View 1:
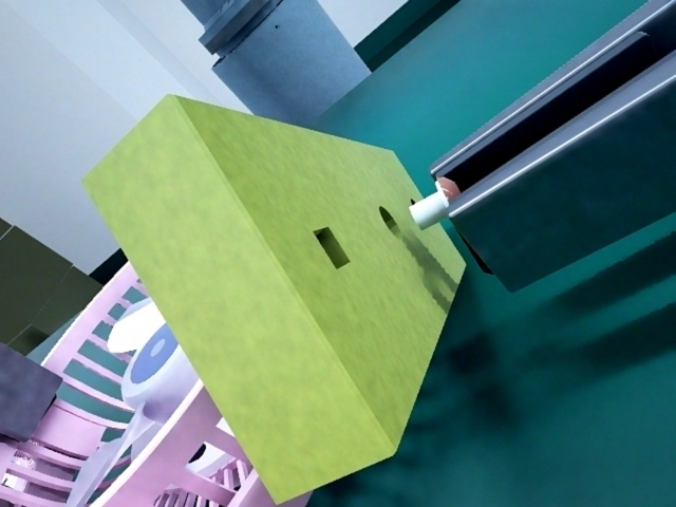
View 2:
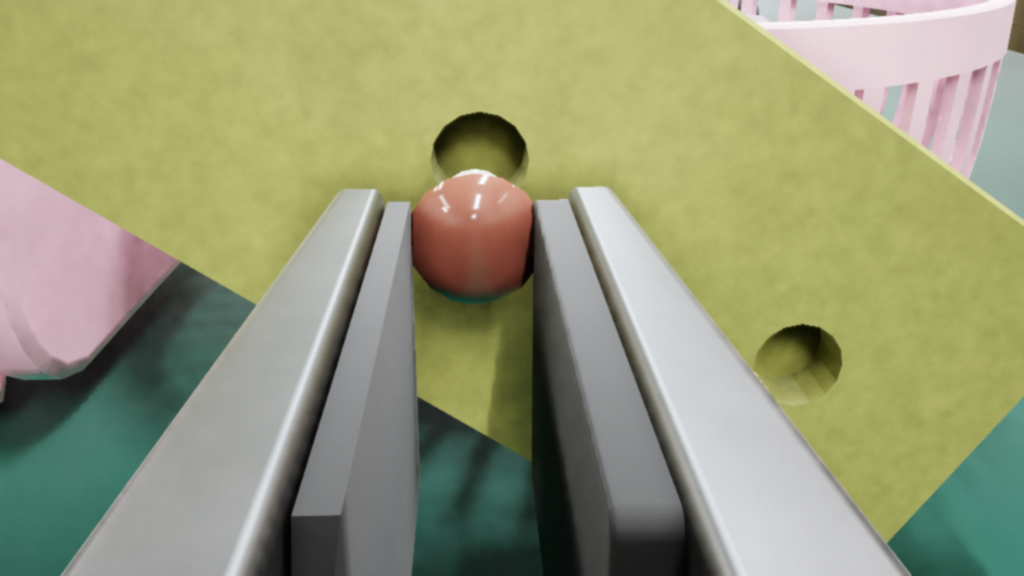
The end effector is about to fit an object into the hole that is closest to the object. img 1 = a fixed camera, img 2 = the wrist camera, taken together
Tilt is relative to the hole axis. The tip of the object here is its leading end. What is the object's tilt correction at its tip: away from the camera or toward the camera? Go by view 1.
The tip needs 3° away from the camera.
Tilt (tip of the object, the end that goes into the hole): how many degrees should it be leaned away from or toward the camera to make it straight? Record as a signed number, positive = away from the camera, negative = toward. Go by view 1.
3°
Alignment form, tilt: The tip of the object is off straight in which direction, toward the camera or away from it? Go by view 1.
The tip is off straight by 3° toward the camera.
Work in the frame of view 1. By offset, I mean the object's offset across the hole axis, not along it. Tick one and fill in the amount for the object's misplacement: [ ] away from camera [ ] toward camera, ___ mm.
Away from camera, 1.0 mm
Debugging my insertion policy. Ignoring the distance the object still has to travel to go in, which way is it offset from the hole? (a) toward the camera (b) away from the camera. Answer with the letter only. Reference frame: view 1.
b
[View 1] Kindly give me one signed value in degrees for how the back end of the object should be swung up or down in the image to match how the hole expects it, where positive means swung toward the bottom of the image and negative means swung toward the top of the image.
-5°
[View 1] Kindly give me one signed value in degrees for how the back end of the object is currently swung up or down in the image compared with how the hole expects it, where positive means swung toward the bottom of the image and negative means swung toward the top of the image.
+5°
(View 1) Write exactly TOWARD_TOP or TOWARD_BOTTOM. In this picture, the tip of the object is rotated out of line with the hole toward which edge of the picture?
TOWARD_TOP
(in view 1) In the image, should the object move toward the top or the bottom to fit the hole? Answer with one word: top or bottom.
top
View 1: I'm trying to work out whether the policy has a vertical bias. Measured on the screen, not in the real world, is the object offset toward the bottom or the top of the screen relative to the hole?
Bottom
